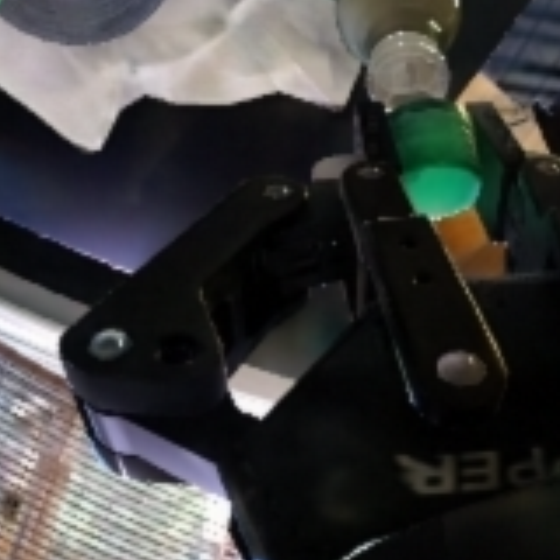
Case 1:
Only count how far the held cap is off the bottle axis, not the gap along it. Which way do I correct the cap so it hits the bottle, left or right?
left

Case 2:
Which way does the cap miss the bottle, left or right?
right

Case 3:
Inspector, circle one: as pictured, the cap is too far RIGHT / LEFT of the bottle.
Right

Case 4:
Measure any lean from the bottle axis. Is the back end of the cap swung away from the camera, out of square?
Yes
